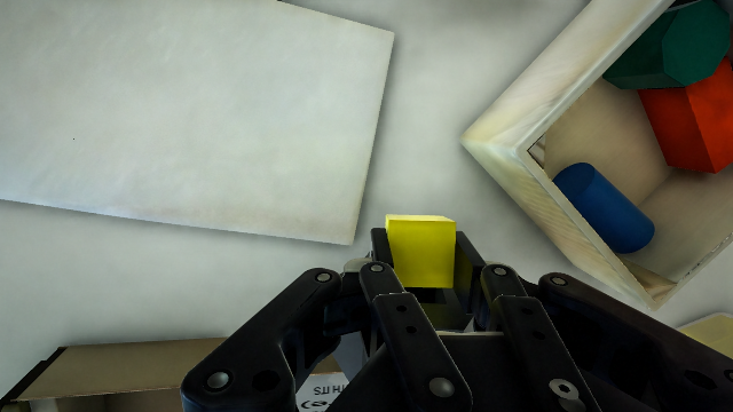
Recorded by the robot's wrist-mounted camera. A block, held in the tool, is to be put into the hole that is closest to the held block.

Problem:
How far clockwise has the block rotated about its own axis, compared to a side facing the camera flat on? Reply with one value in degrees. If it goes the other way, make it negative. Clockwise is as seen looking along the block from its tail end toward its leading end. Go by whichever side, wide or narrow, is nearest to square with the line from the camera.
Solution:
-7.7

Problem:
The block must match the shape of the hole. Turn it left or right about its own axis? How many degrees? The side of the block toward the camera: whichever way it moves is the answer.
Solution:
left, 2.0°

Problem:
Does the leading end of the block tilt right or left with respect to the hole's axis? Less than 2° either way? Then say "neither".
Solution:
right

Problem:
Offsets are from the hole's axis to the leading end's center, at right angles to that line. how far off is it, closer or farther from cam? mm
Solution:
closer, 6 mm

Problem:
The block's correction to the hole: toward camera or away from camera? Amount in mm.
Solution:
Away from camera, 6 mm.

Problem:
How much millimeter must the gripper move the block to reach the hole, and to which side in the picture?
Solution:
3 mm to the left

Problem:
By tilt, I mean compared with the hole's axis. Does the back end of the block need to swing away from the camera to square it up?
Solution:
No

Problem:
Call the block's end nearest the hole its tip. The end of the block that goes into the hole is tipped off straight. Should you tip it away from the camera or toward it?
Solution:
away
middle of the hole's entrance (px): (408,284)
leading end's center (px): (415,278)
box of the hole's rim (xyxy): [374, 268, 447, 305]
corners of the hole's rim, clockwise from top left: (376,268), (437,272), (447,305), (374,299)
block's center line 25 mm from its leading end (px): (417,226)
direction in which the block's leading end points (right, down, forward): [-0.03, 1.00, 0.06]
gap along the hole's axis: 7 mm
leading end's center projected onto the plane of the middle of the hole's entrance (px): (414,291)
